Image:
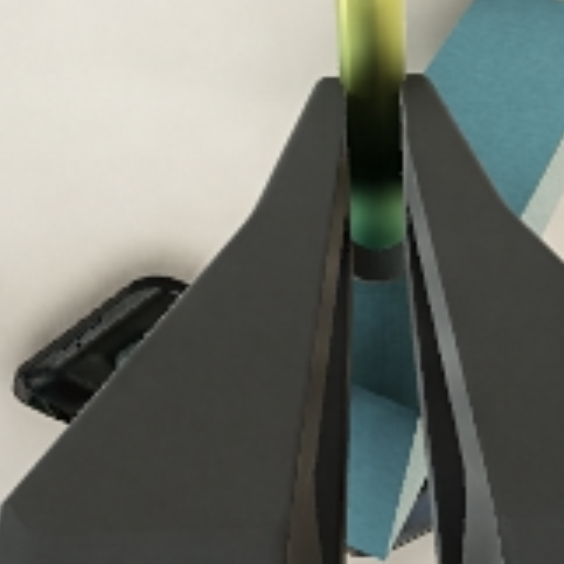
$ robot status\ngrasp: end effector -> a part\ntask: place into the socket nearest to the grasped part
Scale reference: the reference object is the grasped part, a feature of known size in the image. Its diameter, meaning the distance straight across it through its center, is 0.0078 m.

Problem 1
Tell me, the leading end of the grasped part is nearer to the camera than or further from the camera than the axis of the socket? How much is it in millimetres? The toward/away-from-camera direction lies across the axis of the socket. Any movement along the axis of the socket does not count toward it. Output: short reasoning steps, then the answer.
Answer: Leading end at [378, 234], socket at [373, 255]
Gap along the axis ≈ 6.6 mm
Pushed straight in, it lands at [372, 267]
Its miss has a component of 12.1 px nearer to the camera
Scale that way ≈ 5.4 px/mm
Offset = 12.1 / 5.4 = 2.2 mm
Answer: nearer, 2.2 mm
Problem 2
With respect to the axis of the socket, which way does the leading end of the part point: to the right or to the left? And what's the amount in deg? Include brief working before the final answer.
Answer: Leading end at [378, 234]
30 mm back along its center line: [371, 52]
If it were straight, that would be at [407, 55]
The difference has a component of 36.2 px to the left
At about 8.75 px/mm, that's 36.2 / 8.75 = 4.1 mm
Its rear end leans asin(4.1 / 30) = 8° that way, so its leading end points to the right
Answer: right, 8°
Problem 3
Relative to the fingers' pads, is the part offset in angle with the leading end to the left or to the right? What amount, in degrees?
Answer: 0°
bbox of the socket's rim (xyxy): [339, 230, 407, 281]
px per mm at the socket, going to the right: 7.3
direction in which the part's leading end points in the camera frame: [0.03, 0.72, 0.70]
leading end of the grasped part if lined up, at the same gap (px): [378, 222]
